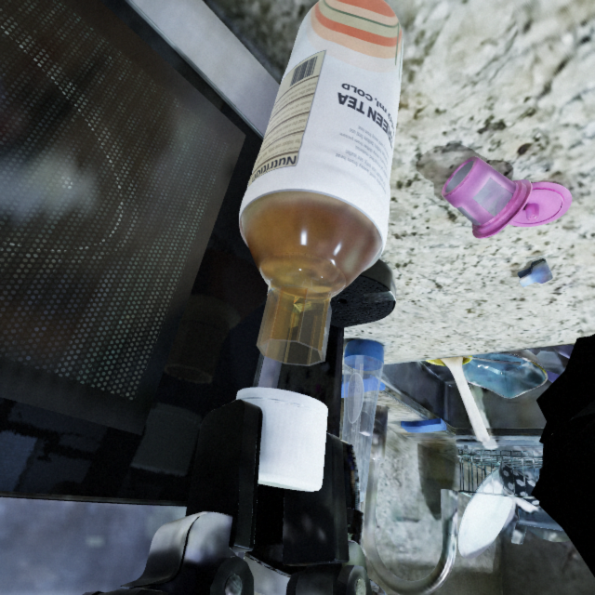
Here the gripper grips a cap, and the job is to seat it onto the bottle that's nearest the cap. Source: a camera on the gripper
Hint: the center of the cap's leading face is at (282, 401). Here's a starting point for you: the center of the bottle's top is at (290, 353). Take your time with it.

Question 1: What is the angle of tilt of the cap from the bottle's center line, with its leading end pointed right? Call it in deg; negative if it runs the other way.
0.1

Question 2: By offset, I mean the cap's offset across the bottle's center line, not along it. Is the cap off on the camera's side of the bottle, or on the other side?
the camera's side

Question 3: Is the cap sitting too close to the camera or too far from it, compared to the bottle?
Too close

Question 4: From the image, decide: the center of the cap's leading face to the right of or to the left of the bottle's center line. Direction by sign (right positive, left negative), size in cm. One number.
0.01

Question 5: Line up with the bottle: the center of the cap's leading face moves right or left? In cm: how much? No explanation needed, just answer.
0.01 cm left

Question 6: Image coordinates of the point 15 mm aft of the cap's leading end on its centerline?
(273, 448)

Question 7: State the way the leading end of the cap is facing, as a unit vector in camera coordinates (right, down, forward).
[0.16, -0.86, 0.49]

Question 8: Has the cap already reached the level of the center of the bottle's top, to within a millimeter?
No

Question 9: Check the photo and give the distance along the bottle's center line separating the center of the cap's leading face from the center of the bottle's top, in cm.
1.86

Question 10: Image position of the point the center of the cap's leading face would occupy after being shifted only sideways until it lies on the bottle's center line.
(281, 403)

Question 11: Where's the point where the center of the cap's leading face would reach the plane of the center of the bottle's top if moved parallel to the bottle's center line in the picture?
(291, 350)
